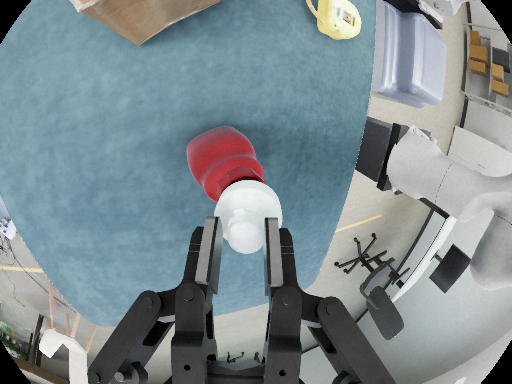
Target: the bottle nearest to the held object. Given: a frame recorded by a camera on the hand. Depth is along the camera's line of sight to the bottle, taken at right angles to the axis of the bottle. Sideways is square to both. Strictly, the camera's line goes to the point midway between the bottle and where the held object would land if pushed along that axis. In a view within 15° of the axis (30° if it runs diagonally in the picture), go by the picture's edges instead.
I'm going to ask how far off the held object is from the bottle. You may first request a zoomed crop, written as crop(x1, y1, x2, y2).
crop(190, 150, 300, 260)
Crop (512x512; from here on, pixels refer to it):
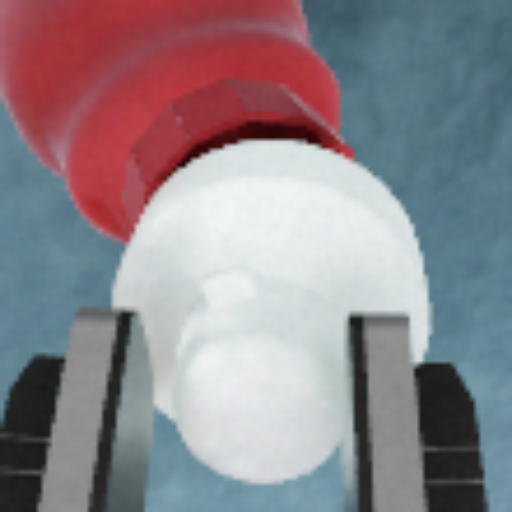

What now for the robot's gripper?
Tilt the held object's tail end 15.9° right and 16.5° away from the camera, pivoting on its leading end. Shift the held object 2 mm right and 2 mm toward the camera. Then push it straight on.

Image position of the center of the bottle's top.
(254, 221)

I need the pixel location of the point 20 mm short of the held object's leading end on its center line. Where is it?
(266, 350)

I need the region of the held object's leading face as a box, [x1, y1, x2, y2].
[131, 139, 420, 396]

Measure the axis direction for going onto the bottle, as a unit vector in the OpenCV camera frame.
[-0.35, -0.48, 0.81]

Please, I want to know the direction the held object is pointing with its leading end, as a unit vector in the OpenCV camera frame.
[0.02, -0.38, 0.92]

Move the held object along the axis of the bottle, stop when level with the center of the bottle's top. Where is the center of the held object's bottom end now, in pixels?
(251, 235)
